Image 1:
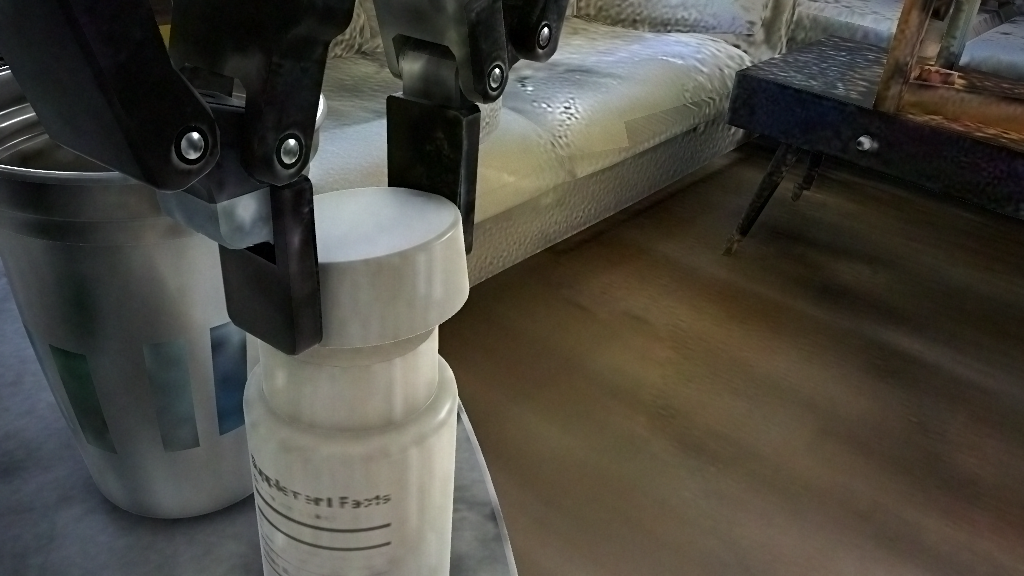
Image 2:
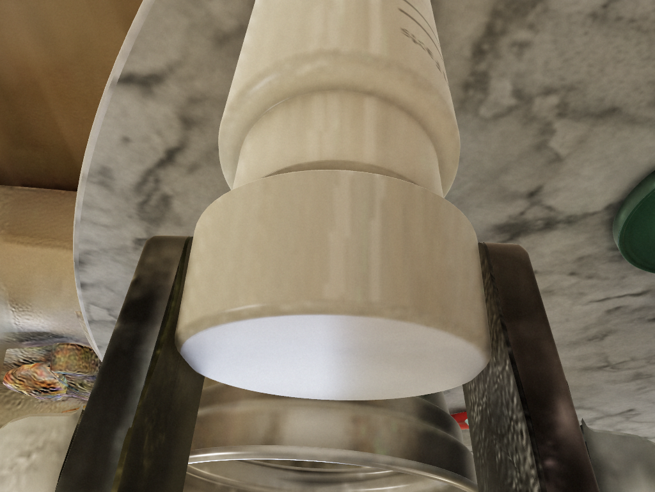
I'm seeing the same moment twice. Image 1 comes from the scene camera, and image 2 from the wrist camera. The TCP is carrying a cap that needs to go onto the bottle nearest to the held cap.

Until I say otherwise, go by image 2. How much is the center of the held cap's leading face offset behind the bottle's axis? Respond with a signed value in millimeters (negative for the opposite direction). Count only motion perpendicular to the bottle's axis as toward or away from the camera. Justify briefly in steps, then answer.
Image 2: leading end at (335, 256), bottle at (336, 248)
Image 1: leading end at (366, 298), bottle at (348, 312)
Let g be the gap along the axis, d the offset away from image 2's camera, and s the offset to the right in image 2
s ≈ -0.2 mm
In image 2 it looks 1.4 mm out along the axis: 0.78 g + 0.63 d = 1.4
In image 1 it looks 4.1 mm across the axis (right is positive): -0.69 d - 0.72 s = 4.1
Solving: g = 6.4 mm, d = -5.7 mm
So: -5.7
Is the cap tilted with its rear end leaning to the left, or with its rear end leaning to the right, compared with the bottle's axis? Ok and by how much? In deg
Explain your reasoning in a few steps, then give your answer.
Leading end at (335, 256)
10 mm back along its center line: (334, 313)
If it were straight, that would be at (333, 308)
The difference has a component of 0.3 px to the right
At about 6.5 px/mm, that's 0.3 / 6.5 = 0.0 mm
Its rear end leans asin(0.0 / 10) = 0° that way
So: 0°
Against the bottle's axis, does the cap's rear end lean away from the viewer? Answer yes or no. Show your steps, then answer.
Leading end at (335, 256)
10 mm back along its center line: (334, 313)
If it were straight, that would be at (333, 308)
The difference has a component of 5.8 px away from the viewer
At about 3.4 px/mm, that's 5.8 / 3.4 = 1.7 mm
Its rear end leans asin(1.7 / 10) = 10° that way, so its leading end points toward the viewer
So: Yes
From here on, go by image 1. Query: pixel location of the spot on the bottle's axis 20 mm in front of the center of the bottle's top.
(346, 236)
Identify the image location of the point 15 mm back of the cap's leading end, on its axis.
(356, 236)
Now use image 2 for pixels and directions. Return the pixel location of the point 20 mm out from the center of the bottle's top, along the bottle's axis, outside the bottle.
(333, 347)
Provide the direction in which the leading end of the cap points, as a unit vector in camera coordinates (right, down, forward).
[0.03, -0.87, 0.49]
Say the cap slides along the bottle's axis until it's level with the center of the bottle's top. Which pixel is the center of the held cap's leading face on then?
(336, 227)
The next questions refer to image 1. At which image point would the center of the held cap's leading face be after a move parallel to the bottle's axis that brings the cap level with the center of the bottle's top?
(367, 321)
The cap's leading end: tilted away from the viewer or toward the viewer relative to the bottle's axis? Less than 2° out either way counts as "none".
Toward
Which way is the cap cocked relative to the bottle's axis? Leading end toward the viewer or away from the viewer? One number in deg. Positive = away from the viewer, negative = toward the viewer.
-7
